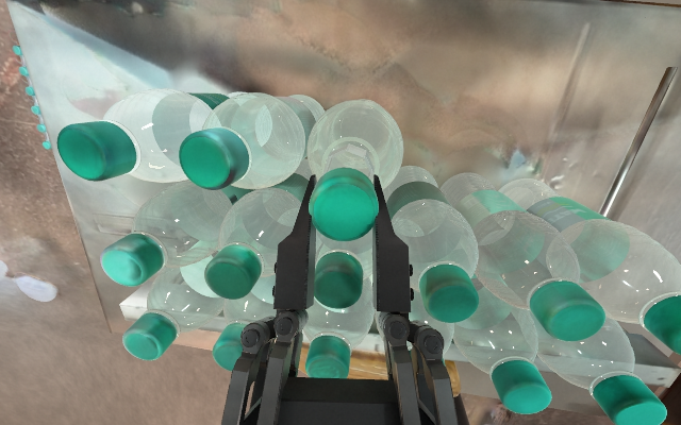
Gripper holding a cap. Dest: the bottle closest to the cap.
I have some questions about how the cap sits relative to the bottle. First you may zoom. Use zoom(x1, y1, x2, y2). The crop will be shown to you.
zoom(270, 120, 410, 260)
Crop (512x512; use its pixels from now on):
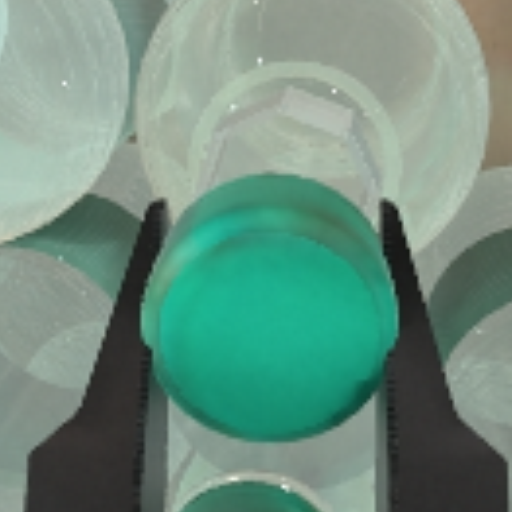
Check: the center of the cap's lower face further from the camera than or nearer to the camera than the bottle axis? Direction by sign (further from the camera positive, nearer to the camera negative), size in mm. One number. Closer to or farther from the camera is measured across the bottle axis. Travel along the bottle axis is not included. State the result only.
10.0
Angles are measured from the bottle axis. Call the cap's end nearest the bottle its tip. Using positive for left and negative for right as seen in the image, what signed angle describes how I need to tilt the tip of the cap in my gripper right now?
-3°
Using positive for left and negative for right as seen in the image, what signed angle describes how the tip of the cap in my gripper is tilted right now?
3°
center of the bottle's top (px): x=285, y=198
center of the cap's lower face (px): x=273, y=285
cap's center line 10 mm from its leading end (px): x=270, y=313
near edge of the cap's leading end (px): x=304, y=175
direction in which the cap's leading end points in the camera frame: [0.04, -0.39, 0.92]
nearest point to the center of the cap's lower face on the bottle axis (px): x=280, y=211
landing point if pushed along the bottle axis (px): x=277, y=268
